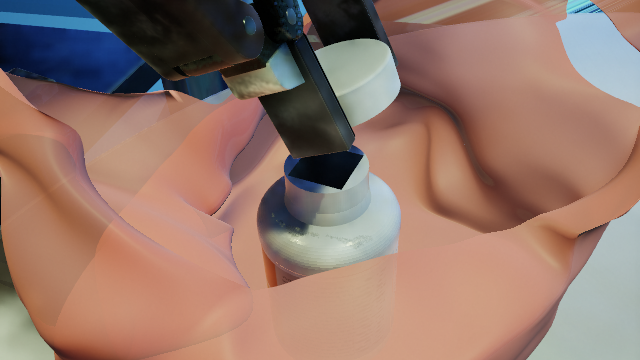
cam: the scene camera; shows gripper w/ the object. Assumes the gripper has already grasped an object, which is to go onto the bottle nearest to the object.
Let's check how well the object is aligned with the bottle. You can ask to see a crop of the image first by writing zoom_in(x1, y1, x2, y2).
zoom_in(240, 20, 430, 210)
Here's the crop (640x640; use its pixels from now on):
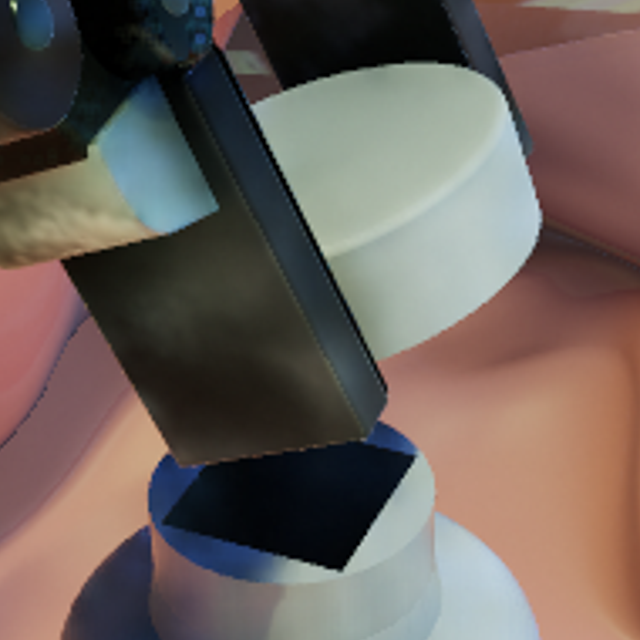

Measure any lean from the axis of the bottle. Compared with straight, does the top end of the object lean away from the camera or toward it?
away

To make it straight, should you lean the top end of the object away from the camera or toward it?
toward

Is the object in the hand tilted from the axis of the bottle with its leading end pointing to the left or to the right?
Right

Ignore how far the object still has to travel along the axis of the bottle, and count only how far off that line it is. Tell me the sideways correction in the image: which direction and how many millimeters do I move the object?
Left, 6.5 mm

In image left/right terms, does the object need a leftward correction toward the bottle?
Yes
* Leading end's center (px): (347, 269)
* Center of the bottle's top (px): (290, 488)
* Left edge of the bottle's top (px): (146, 493)
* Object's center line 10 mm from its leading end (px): (314, 181)
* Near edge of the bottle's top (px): (292, 583)
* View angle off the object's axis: 64 deg
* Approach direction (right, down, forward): [0.04, 0.77, 0.64]
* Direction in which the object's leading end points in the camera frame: [0.34, 0.77, 0.54]
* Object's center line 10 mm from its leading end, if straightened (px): (345, 180)
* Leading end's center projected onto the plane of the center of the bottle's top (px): (351, 488)
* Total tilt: 18 deg
